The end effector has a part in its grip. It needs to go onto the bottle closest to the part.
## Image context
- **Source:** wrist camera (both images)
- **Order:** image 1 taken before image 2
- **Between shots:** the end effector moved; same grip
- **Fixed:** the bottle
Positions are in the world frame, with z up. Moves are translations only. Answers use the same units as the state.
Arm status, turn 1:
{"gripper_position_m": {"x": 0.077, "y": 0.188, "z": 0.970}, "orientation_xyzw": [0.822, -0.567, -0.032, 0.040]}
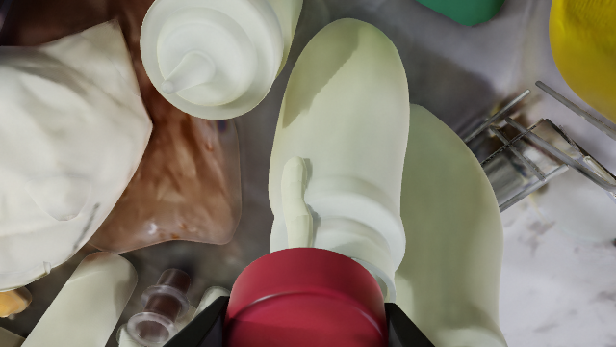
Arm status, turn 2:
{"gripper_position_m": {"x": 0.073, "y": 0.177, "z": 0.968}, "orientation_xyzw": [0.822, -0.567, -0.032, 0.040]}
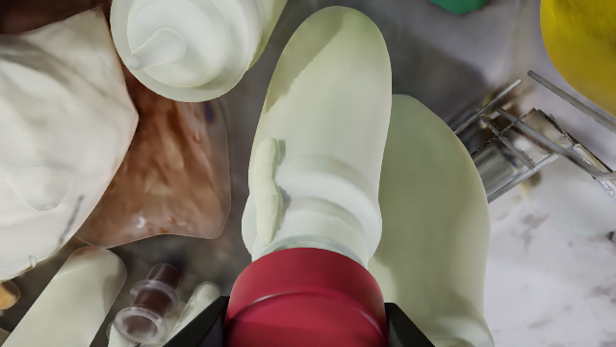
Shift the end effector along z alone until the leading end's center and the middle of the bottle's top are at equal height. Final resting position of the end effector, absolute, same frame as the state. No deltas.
{"x": 0.073, "y": 0.177, "z": 0.956}

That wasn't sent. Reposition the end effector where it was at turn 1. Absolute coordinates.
{"x": 0.077, "y": 0.188, "z": 0.970}

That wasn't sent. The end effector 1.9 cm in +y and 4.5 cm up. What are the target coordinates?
{"x": 0.073, "y": 0.196, "z": 1.013}

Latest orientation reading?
[0.822, -0.567, -0.032, 0.040]
